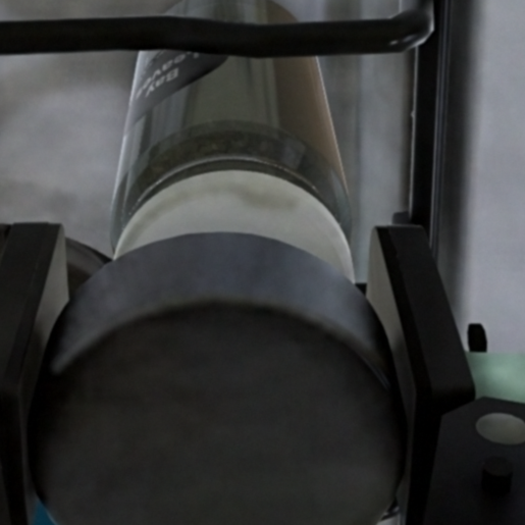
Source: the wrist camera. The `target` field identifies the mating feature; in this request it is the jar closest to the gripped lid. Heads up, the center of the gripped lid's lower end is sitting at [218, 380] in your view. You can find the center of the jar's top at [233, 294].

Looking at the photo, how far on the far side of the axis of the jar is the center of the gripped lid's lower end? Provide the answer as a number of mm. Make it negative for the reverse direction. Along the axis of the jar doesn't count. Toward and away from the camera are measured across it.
-12.2

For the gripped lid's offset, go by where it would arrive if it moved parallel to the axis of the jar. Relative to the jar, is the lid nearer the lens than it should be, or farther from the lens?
Nearer

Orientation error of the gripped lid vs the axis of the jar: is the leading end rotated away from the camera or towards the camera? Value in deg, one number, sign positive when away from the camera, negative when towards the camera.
1

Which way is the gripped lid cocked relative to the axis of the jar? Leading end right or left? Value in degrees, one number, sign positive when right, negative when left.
1

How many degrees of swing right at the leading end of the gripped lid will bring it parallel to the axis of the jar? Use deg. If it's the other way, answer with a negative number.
-1

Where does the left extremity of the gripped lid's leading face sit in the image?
[43, 384]

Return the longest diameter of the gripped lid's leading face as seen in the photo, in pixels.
349

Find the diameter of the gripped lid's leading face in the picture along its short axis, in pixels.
284

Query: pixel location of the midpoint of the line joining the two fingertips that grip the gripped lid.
[219, 275]

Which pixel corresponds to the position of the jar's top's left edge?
[109, 298]

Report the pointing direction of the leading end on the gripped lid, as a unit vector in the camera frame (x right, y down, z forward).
[-0.02, -0.40, 0.91]

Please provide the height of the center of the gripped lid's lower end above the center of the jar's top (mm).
37.0

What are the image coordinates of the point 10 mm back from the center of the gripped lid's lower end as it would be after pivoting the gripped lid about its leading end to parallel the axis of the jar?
[219, 434]

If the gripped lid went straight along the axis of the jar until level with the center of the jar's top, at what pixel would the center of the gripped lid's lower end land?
[217, 229]
